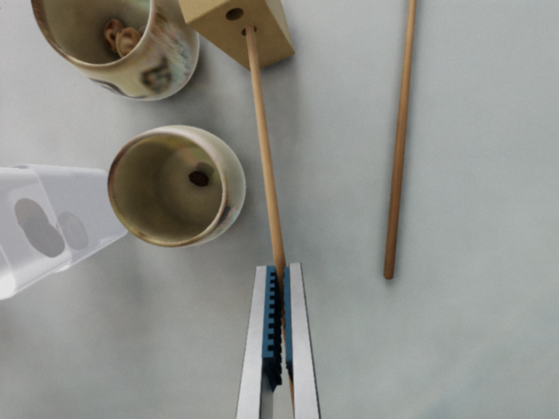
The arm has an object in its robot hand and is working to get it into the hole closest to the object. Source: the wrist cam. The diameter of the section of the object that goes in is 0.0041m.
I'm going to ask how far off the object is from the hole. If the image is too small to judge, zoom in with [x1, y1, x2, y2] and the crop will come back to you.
[200, 0, 300, 100]
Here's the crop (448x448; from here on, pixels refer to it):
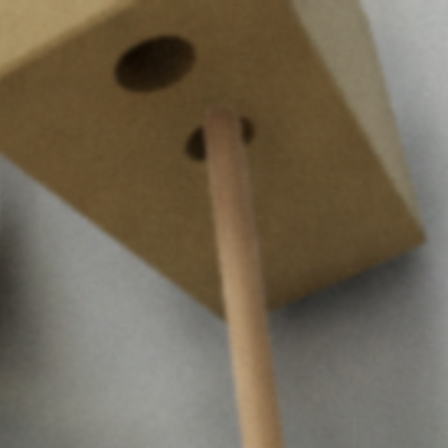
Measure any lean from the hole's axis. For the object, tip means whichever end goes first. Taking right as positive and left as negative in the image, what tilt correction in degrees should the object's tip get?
-9°
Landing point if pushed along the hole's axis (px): (207, 65)
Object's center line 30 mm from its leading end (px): (259, 415)
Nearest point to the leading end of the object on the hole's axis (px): (168, 109)
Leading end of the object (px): (219, 108)
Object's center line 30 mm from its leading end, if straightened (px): (307, 409)
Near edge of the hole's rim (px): (146, 39)
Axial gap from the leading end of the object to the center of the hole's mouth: 4.1 mm
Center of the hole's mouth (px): (155, 65)
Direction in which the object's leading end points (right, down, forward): [-0.13, -0.99, -0.12]
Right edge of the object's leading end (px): (238, 105)
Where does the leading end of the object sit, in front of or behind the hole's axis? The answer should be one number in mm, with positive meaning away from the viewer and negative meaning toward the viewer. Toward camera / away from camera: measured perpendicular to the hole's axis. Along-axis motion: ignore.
2.9
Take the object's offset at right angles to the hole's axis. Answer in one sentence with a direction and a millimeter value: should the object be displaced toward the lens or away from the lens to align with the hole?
It should be displaced 2.9 mm toward the lens.
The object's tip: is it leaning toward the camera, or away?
away
